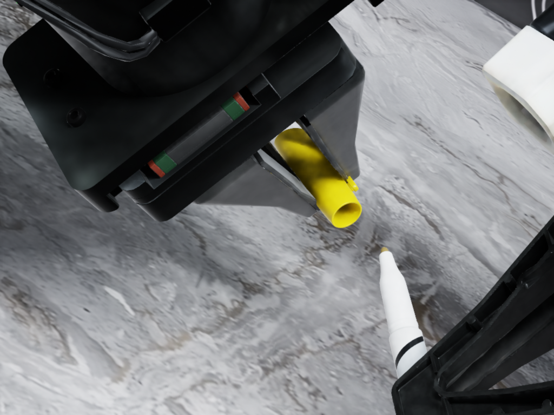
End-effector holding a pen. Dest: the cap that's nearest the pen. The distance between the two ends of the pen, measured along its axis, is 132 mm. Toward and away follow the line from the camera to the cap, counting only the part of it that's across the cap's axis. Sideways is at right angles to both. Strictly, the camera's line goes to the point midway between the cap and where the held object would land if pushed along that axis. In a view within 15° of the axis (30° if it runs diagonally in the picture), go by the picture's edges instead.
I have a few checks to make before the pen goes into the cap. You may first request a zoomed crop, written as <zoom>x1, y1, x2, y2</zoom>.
<zoom>270, 170, 440, 340</zoom>
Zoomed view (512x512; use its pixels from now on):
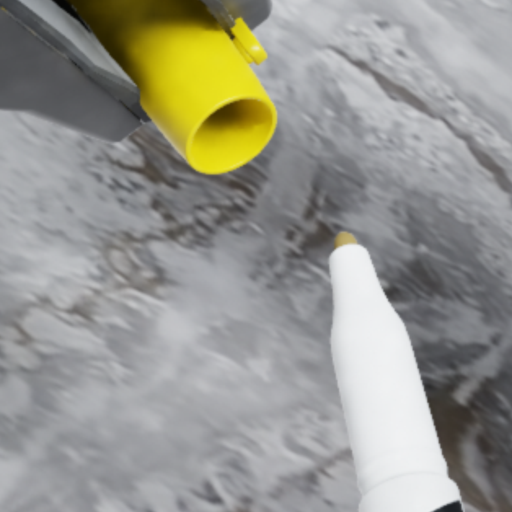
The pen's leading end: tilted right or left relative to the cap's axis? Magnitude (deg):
right, 19 degrees
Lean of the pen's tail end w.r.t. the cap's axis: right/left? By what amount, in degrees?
left, 19 degrees
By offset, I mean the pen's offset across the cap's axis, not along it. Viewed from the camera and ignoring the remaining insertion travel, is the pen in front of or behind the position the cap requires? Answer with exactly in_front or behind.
behind
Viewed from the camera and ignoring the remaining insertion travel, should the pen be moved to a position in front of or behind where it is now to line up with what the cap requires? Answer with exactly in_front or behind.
in_front
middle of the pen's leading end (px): [342, 232]
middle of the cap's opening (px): [231, 135]
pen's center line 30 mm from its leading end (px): [403, 479]
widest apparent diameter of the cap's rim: 91 px
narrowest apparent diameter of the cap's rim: 57 px
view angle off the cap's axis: 51 degrees
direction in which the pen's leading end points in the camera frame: [-0.15, -0.79, 0.59]
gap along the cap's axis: 17.6 mm
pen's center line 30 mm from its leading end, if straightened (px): [489, 430]
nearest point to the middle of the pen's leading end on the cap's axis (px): [311, 243]
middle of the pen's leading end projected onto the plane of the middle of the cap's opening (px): [262, 125]
